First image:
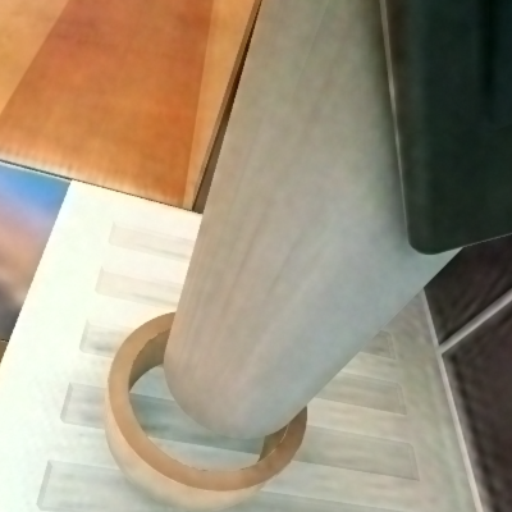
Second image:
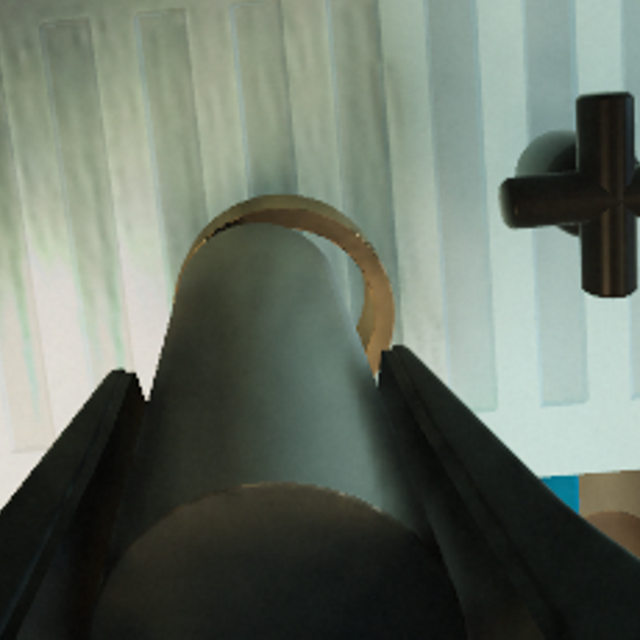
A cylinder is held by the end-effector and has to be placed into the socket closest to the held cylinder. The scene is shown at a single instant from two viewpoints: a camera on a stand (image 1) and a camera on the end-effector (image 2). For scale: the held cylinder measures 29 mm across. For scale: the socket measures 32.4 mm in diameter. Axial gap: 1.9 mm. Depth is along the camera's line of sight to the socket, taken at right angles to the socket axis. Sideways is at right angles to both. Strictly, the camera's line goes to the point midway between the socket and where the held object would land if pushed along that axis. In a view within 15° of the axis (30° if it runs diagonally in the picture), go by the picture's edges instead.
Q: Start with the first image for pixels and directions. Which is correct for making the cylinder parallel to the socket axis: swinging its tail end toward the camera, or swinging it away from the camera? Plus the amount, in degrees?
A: 1° away

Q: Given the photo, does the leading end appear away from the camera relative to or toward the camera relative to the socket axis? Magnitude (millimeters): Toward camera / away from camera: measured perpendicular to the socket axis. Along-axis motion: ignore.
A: 5 mm away

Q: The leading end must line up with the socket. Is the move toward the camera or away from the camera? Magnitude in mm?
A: 5 mm toward

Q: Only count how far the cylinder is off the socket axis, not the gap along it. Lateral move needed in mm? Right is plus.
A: -2 mm

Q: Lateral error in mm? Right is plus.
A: 2 mm
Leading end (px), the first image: (235, 371)
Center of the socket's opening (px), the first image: (212, 390)
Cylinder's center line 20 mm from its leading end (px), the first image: (272, 307)
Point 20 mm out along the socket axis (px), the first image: (246, 329)
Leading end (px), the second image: (258, 302)
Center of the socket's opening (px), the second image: (283, 317)
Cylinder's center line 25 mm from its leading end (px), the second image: (261, 353)
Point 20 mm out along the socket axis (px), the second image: (287, 357)
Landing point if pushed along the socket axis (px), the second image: (258, 298)
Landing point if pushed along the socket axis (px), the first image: (232, 376)

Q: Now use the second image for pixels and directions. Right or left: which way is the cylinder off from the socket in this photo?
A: It's off to the left.
